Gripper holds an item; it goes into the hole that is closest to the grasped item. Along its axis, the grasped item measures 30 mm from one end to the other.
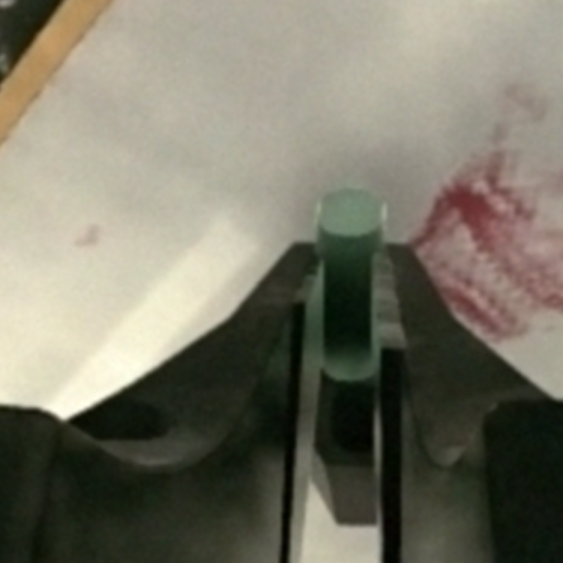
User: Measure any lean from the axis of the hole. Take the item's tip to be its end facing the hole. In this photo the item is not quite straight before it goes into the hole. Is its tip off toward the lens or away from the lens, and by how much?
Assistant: Toward the lens, 12.5°

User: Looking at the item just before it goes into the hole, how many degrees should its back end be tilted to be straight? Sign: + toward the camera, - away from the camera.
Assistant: +12.5°

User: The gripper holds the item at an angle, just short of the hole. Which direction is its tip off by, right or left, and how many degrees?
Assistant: Left, 5.0 degrees

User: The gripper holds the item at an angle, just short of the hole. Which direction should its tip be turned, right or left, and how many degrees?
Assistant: Right, 5.0 degrees
